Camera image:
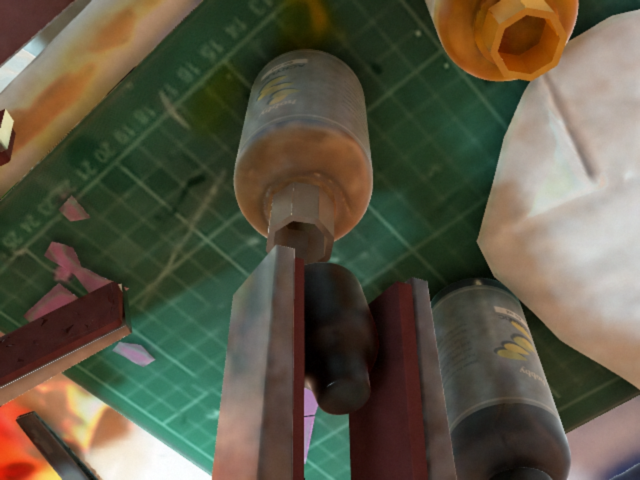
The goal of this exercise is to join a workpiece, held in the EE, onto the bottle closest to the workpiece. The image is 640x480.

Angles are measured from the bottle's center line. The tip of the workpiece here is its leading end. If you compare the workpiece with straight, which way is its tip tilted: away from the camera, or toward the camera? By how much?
Toward the camera, 3 degrees
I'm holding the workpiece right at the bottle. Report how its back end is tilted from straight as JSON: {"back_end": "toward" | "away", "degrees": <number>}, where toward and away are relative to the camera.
{"back_end": "away", "degrees": 3}
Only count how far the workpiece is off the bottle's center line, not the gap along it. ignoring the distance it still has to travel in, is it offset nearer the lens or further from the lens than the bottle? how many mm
further from the lens, 5.3 mm
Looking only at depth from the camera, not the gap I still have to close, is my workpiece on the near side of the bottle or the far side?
It's on the far side.
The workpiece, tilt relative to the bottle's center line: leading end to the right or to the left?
Left
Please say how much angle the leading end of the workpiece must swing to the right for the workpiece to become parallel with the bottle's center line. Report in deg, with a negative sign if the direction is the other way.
12
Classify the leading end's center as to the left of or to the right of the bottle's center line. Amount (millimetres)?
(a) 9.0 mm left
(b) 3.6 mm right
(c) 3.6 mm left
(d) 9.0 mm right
b
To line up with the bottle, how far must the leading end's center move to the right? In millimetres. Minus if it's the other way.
-3.6
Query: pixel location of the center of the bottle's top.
(299, 244)
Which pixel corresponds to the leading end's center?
(314, 298)
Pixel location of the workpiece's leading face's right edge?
(360, 293)
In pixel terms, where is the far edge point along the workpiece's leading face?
(312, 333)
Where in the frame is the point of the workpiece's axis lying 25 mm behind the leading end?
(342, 389)
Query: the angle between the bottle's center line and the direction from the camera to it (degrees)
34 deg
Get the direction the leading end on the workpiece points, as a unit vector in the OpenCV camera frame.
[-0.20, -0.58, 0.79]
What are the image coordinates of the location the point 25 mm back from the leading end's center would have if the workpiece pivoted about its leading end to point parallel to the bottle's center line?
(312, 386)
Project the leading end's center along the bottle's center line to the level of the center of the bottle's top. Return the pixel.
(315, 265)
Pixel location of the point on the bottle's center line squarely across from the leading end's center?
(298, 276)
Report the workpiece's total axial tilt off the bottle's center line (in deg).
12 deg
